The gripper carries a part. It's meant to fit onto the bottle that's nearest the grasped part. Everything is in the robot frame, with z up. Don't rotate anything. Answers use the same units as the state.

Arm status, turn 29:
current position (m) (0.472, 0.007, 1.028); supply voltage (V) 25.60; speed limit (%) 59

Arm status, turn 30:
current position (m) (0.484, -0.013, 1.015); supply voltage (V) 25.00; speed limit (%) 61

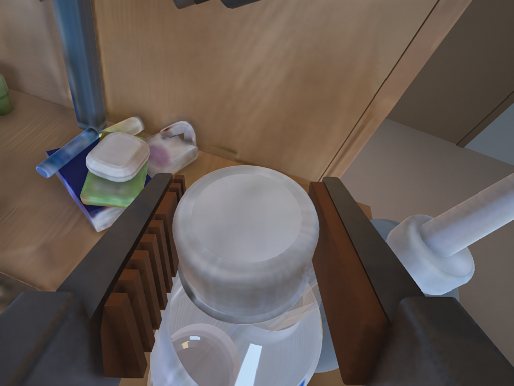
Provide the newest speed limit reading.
61%

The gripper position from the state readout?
(0.484, -0.013, 1.015)

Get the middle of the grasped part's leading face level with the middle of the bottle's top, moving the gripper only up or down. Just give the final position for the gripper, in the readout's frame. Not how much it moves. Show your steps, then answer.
Now at (0.484, -0.013, 1.015)
Move by (0.000, 0.000, -0.006)
x: 0.484 + 0.000 = 0.484
y: -0.013 + 0.000 = -0.013
z: 1.015 - 0.006 = 1.009
So: (0.484, -0.013, 1.009)

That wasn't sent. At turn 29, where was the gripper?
(0.472, 0.007, 1.028)
